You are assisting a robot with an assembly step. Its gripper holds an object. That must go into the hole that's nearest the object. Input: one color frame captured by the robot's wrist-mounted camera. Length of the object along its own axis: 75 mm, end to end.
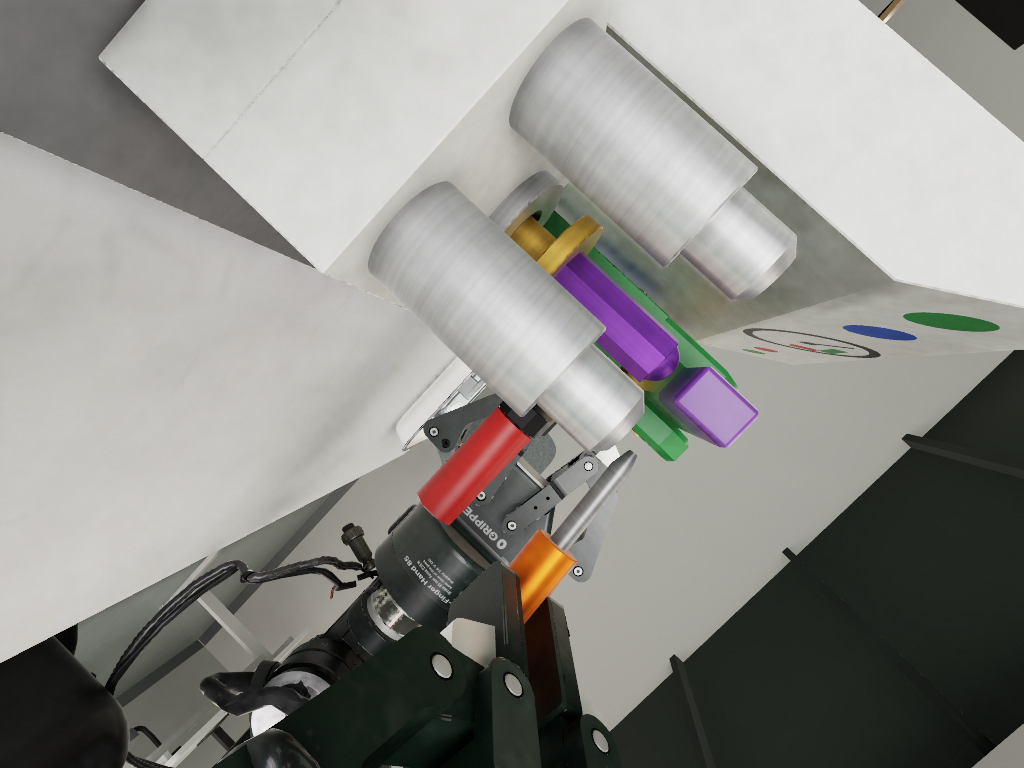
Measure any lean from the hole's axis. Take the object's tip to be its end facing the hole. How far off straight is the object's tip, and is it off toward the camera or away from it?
4°, away from the camera

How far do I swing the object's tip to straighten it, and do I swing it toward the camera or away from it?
4°, toward the camera

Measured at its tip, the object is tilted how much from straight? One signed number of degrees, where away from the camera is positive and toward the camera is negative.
+4°

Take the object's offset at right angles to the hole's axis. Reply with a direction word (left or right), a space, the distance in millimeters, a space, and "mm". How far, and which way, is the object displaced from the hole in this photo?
right 3.7 mm

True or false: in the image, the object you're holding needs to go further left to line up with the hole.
True

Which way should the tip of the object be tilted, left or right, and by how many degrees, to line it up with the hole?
Right, 5 degrees

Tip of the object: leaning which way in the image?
Left

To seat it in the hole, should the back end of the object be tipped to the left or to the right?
left
